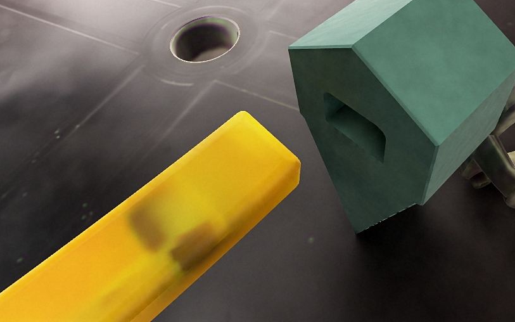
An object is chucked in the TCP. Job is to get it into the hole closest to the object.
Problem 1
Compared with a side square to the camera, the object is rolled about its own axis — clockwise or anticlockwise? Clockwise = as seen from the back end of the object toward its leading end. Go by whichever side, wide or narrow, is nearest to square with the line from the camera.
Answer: Anticlockwise
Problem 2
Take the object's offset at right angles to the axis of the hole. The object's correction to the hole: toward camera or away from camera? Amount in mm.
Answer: Away from camera, 6.4 mm.
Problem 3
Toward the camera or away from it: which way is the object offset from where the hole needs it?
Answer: Toward
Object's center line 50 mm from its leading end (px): (82, 294)
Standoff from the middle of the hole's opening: 22.6 mm
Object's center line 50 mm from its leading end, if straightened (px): (84, 295)
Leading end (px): (274, 143)
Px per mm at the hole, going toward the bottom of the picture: 3.6
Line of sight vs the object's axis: 74°
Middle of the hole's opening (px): (352, 125)
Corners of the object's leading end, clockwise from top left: (246, 103), (304, 160), (302, 182), (250, 129)
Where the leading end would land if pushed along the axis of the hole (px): (339, 92)
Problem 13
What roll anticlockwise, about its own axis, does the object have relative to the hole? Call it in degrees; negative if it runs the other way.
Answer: -12
